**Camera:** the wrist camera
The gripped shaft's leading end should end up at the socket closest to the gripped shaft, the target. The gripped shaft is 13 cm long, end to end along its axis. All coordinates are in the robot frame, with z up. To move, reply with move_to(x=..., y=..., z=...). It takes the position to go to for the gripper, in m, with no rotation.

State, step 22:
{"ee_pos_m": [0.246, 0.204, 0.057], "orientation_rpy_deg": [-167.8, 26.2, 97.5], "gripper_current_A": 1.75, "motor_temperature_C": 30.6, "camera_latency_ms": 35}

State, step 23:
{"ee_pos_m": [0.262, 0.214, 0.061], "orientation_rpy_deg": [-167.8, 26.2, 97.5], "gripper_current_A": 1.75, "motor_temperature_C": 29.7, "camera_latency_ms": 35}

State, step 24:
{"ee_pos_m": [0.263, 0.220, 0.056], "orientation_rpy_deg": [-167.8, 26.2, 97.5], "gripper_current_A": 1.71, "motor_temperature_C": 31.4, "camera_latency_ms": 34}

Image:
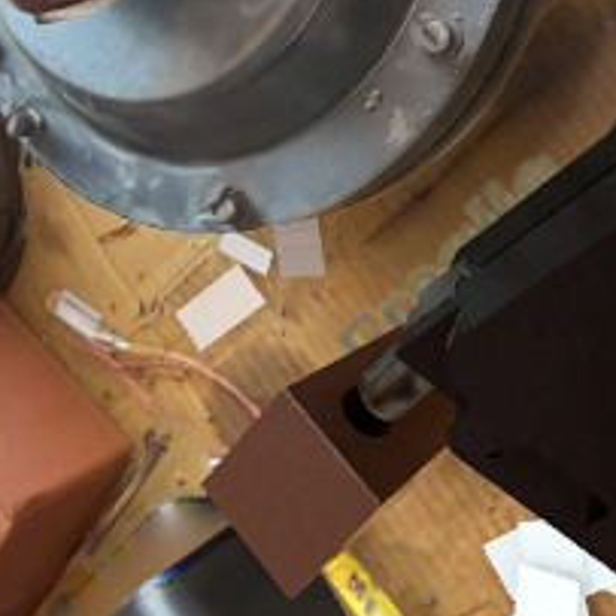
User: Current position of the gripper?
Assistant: [0.263, 0.220, 0.056]
